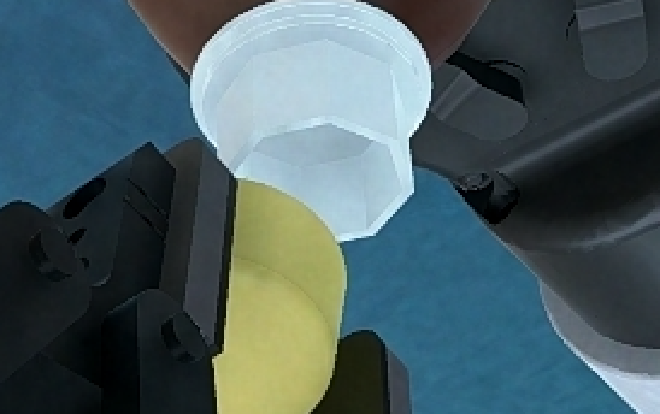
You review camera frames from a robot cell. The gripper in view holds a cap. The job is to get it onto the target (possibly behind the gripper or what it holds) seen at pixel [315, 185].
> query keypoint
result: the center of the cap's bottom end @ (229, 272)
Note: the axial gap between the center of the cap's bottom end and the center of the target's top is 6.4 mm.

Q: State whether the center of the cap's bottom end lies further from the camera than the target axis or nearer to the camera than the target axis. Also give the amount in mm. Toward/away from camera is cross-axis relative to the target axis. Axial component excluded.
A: Further, 9 mm
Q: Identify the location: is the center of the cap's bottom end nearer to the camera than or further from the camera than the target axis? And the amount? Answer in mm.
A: Further, 9 mm
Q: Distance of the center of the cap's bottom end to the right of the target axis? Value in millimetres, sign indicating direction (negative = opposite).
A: -12
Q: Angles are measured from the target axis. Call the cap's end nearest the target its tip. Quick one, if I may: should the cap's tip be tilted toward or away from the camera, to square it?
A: Toward
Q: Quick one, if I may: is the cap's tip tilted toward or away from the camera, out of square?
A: Away
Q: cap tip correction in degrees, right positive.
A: -8
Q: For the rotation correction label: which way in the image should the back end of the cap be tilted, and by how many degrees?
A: Right, 8°
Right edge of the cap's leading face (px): (346, 277)
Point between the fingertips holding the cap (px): (239, 316)
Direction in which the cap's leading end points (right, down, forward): [0.15, -0.62, 0.77]
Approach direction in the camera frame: [0.00, -0.77, 0.63]
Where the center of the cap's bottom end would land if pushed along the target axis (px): (228, 235)
